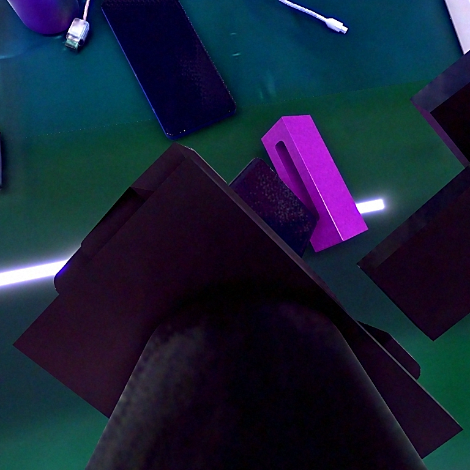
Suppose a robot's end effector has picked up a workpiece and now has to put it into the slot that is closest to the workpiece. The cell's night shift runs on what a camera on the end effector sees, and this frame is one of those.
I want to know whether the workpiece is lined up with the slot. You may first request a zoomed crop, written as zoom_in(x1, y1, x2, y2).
zoom_in(210, 120, 380, 290)
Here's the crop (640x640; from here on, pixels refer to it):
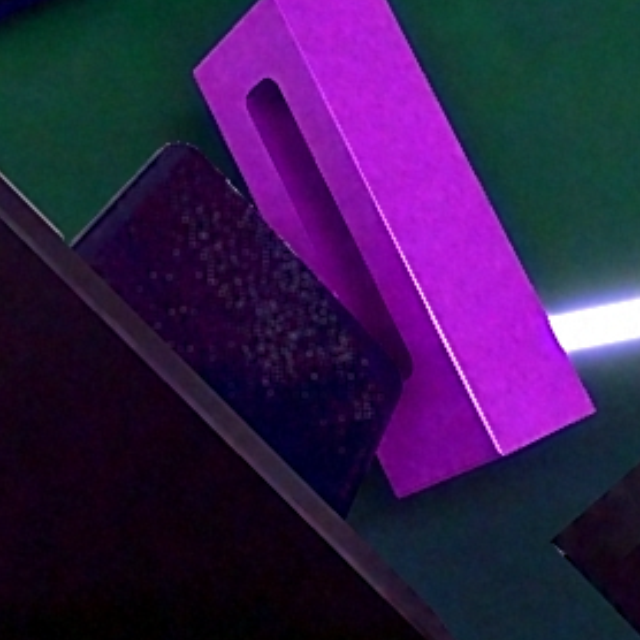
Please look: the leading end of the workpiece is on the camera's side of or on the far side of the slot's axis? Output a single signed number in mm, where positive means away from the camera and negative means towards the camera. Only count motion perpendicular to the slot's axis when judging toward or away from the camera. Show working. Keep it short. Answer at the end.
Leading end at (288, 264), slot at (327, 230)
Gap along the axis ≈ 18.1 mm
Pushed straight in, it lands at (343, 249)
Its miss has a component of 12.0 px towards the camera
Scale that way ≈ 3.47 px/mm
Offset = 12.0 / 3.47 = 3.5 mm
So: -3.5
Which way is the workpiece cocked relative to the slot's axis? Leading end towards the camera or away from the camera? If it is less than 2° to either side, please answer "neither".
Away
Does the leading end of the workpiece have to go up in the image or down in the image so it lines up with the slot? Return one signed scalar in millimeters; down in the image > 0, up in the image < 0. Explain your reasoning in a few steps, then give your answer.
Leading end at (288, 264), slot at (327, 230)
Gap along the axis ≈ 18.1 mm
Pushed straight in, it lands at (343, 249)
Its miss has a component of 22.1 px down in the image
Scale that way ≈ 4.51 px/mm
Offset = 22.1 / 4.51 = 4.9 mm
So: -4.9
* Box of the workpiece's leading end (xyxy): [167, 135, 406, 383]
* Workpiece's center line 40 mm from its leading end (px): (219, 368)
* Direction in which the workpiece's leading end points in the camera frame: [0.44, -0.59, 0.67]
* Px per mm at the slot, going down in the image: 4.5
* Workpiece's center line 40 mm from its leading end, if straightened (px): (147, 301)
